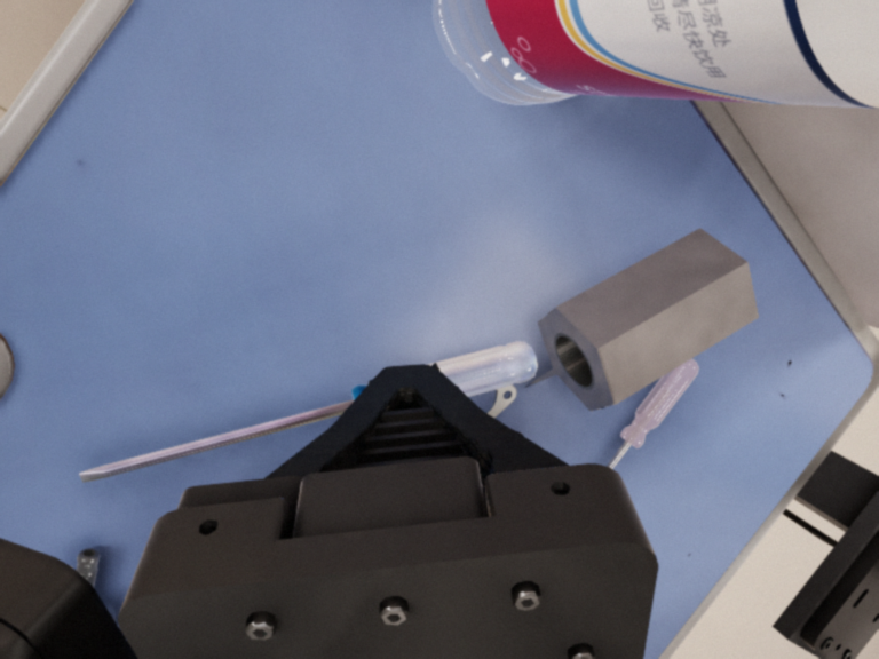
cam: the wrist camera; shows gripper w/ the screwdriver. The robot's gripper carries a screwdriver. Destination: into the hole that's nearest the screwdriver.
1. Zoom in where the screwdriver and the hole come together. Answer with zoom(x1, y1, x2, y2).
zoom(450, 280, 660, 490)
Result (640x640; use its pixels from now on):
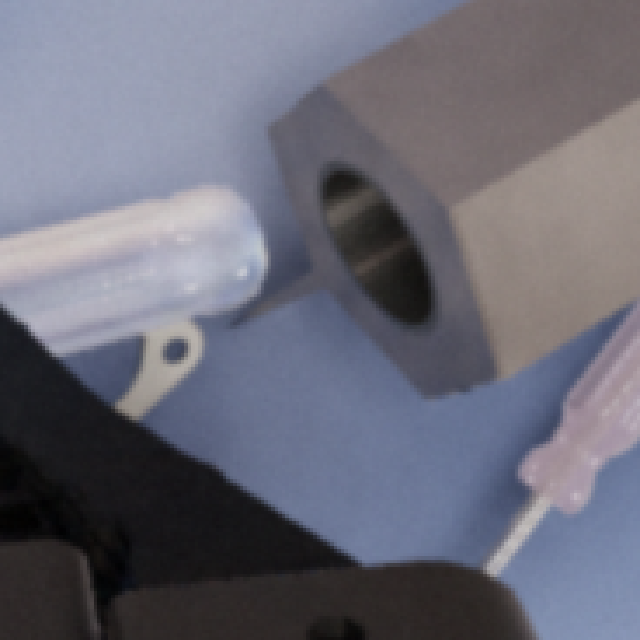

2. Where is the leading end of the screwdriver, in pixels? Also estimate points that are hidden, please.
(255, 237)

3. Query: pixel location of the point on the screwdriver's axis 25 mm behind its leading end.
(19, 300)

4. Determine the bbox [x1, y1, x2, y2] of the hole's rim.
[323, 170, 432, 325]

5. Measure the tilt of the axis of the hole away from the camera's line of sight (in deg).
67°

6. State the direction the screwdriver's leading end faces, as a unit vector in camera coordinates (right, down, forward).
[0.95, -0.23, 0.22]

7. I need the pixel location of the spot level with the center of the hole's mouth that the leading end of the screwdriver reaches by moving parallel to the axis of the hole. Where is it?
(327, 196)

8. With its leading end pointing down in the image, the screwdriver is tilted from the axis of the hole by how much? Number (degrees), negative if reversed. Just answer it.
14

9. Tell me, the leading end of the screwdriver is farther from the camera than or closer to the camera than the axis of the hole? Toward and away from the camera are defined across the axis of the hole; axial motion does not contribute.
farther
